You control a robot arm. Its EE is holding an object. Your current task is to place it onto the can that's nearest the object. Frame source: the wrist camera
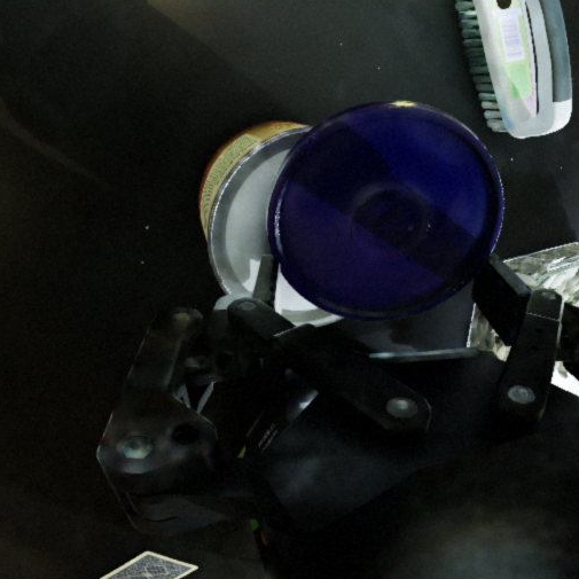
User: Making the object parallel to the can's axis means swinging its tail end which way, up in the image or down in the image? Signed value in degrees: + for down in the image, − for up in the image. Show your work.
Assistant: Leading end at (387, 220)
10 mm back along its center line: (392, 233)
If it were straight, that would be at (401, 227)
The difference has a component of 5.3 px down in the image
At about 2.72 px/mm, that's 5.3 / 2.72 = 1.9 mm
Its tail end leans asin(1.9 / 10) = 11° that way, so its leading end points up in the image
Answer: -11
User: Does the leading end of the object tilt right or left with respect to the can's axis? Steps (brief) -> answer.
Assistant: Leading end at (387, 220)
10 mm back along its center line: (392, 233)
If it were straight, that would be at (401, 227)
The difference has a component of 7.5 px left
At about 2.44 px/mm, that's 7.5 / 2.44 = 3.1 mm
Its tail end leans asin(3.1 / 10) = 18° that way, so its leading end points right
Answer: right
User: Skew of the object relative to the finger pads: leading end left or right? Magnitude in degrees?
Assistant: 0 degrees
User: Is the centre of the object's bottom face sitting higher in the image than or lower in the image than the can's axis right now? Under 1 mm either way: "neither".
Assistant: higher
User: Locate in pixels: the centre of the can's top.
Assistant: (316, 235)
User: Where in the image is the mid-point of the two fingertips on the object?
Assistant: (377, 265)
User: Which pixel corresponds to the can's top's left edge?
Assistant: (207, 247)
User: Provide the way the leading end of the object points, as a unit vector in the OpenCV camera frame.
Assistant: [-0.01, -0.48, 0.88]
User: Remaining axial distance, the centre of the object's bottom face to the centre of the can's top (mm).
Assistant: 19.4 mm
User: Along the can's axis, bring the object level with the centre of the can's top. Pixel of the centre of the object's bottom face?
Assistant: (364, 207)
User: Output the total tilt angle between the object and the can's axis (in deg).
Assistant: 21 degrees
